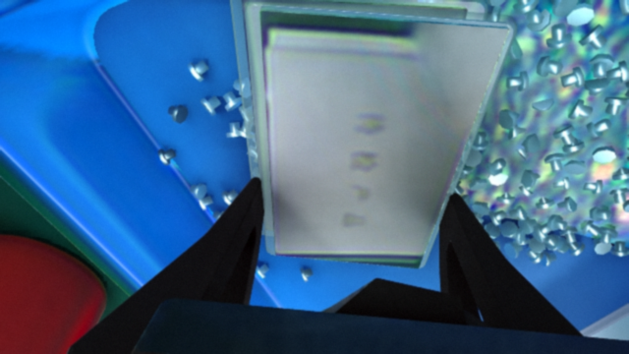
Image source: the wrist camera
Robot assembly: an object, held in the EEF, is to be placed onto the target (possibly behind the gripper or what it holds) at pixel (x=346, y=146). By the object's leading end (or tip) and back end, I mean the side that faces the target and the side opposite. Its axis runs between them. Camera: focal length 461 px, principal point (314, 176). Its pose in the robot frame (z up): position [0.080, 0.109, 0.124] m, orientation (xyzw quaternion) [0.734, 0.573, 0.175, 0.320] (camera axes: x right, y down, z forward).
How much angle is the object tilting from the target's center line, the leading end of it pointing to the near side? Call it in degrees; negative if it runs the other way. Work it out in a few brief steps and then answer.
If it were straight, the object would be seen about 41° from end-on
It's seen about 46° from end-on
Its back end leans 46 - 41 = 5° to the far side, so its leading end points to the near side
Answer: 5
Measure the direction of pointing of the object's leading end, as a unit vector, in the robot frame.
[-0.10, 0.01, -0.99]
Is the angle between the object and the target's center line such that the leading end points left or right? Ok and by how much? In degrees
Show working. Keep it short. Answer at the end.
Leading end at (357, 165)
10 mm back along its center line: (356, 191)
If it were straight, that would be at (356, 189)
The difference has a component of 0.7 px right
At about 3.56 px/mm, that's 0.7 / 3.56 = 0.2 mm
Its back end leans asin(0.2 / 10) = 1° that way, so its leading end points left
Answer: Left, 1 degree
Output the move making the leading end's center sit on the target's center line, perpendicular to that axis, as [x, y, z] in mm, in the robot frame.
[-1.4, -3.7, 0.0]
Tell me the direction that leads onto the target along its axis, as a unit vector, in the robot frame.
[0.00, 0.00, -1.00]
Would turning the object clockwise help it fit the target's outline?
No.
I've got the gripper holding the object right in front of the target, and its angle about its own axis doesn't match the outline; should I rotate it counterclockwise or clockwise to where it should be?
Rotate it 2° counterclockwise.
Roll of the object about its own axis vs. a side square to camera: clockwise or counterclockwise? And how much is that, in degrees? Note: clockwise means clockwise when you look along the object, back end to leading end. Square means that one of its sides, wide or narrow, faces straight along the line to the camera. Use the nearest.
Clockwise, 4 degrees
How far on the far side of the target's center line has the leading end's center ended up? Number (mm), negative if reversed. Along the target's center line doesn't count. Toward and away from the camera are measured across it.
0.3
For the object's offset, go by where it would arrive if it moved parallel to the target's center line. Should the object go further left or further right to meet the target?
left
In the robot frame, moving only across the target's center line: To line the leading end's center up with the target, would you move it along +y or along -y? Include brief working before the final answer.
Move right ≈ -3.9 mm, along [0.29, 0.96, 0.00]
Move to the far side ≈ -0.3 mm, along [0.96, -0.29, 0.00]
y: -3.9 × 0.96 + -0.3 × -0.29 = -3.7 mm
Answer: -y
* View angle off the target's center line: 38 degrees
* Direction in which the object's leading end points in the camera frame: [0.09, -0.74, 0.67]
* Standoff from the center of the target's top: 8.5 mm
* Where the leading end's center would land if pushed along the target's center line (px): (359, 148)
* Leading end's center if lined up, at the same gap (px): (344, 164)
